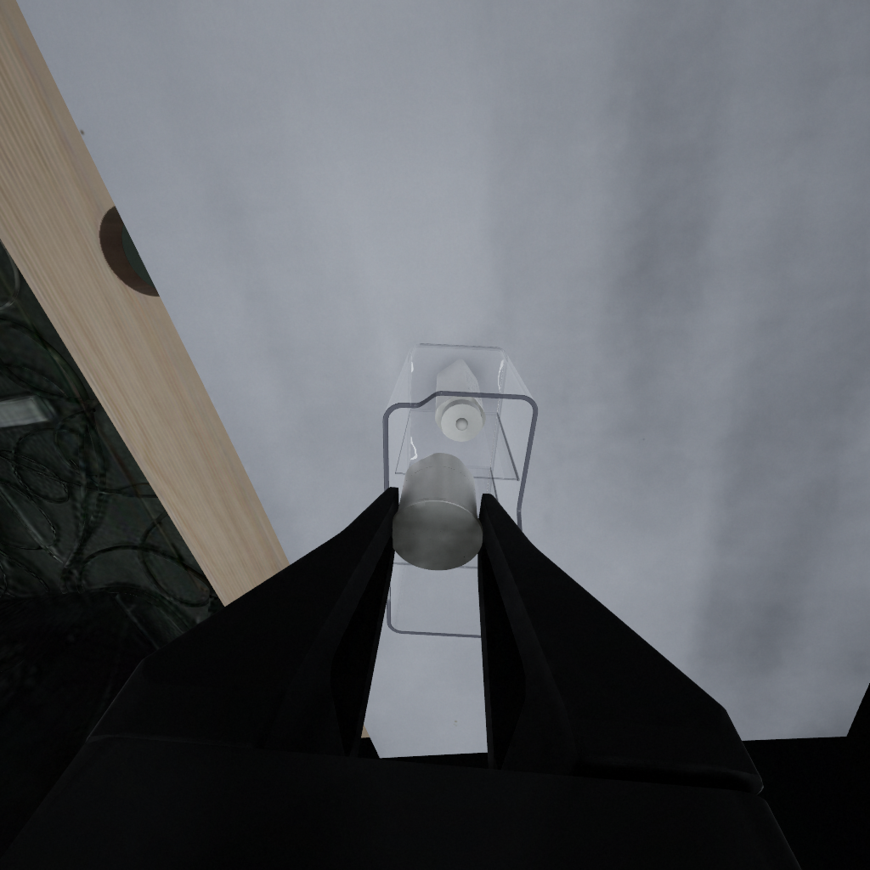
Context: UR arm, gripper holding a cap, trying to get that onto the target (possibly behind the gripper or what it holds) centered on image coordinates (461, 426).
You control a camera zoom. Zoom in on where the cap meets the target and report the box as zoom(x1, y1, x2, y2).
zoom(370, 380, 550, 560)
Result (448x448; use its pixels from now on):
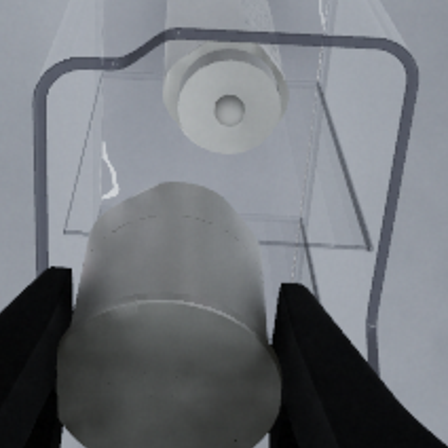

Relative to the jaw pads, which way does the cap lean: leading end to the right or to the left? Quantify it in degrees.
0°

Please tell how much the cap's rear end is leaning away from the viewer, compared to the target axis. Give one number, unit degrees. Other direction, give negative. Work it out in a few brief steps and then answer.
Leading end at (174, 255)
20 mm back along its center line: (167, 356)
If it were straight, that would be at (170, 349)
The difference has a component of 6.7 px away from the viewer
At about 6.66 px/mm, that's 6.7 / 6.66 = 1.0 mm
Its rear end leans asin(1.0 / 20) = 3° that way, so its leading end points toward the viewer
Answer: 3

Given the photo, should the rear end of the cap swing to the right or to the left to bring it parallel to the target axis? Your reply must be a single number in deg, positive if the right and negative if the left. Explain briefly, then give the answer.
Leading end at (174, 255)
20 mm back along its center line: (167, 356)
If it were straight, that would be at (170, 349)
The difference has a component of 3.5 px to the left
At about 8.37 px/mm, that's 3.5 / 8.37 = 0.4 mm
Its rear end leans asin(0.4 / 20) = 1° that way, so its leading end points to the right
Answer: 1

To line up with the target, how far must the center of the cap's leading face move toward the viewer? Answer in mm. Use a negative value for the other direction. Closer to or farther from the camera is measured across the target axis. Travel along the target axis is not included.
-0.7

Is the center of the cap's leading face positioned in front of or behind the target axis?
in front

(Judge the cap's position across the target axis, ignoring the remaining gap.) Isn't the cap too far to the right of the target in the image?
No

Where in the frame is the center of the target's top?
(229, 117)

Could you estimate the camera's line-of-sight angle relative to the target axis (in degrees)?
25

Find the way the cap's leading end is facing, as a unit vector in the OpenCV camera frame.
[0.05, -0.49, 0.87]

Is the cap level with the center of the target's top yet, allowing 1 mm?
no

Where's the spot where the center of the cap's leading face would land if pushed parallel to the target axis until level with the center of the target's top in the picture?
(179, 114)
